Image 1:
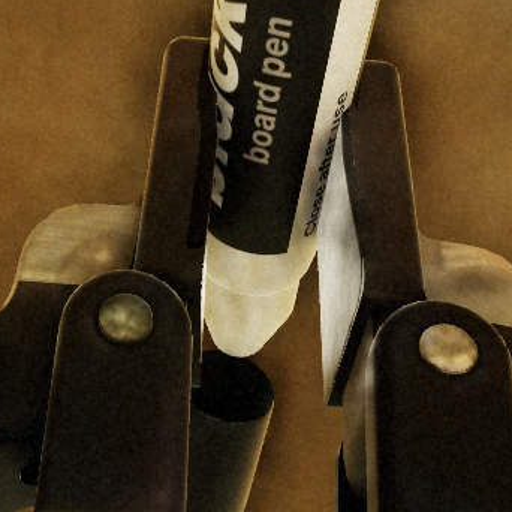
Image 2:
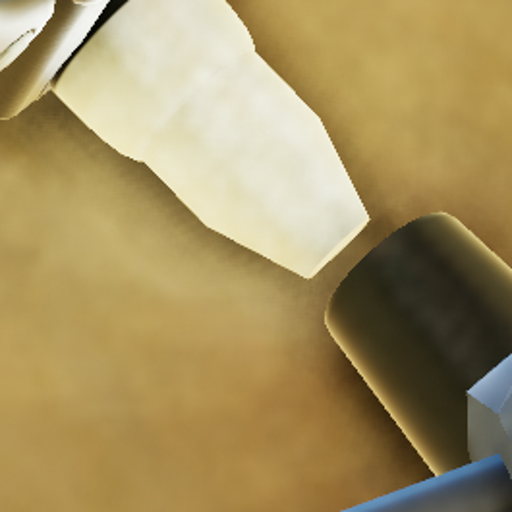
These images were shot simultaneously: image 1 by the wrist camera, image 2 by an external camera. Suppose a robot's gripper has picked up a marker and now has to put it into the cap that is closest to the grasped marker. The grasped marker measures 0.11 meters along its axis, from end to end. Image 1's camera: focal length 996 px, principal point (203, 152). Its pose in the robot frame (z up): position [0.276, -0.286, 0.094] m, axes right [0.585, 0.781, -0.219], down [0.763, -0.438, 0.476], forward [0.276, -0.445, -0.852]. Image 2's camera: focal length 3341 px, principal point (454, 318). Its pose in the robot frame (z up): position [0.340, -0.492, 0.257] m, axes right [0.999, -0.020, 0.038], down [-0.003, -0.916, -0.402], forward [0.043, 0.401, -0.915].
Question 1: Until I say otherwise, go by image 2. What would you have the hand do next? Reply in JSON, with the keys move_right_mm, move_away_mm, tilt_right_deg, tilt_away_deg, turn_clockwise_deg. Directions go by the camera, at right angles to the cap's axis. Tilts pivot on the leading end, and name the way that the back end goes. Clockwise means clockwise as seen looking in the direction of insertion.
{"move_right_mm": 2.0, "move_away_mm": -4.1, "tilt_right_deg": 3, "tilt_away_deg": 15, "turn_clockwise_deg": 0}
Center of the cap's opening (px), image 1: (226, 386)
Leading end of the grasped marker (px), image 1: (238, 334)
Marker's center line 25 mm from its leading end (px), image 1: (257, 223)
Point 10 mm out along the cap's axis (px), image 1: (243, 338)
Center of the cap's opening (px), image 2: (390, 272)
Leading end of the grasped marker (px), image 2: (338, 248)
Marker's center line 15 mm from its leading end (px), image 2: (225, 133)
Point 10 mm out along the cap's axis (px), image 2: (320, 195)
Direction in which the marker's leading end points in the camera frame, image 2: [0.70, 0.71, -0.04]
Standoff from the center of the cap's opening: 6.5 mm
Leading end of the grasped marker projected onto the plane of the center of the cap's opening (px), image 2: (383, 298)
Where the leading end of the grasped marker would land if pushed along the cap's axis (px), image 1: (227, 365)
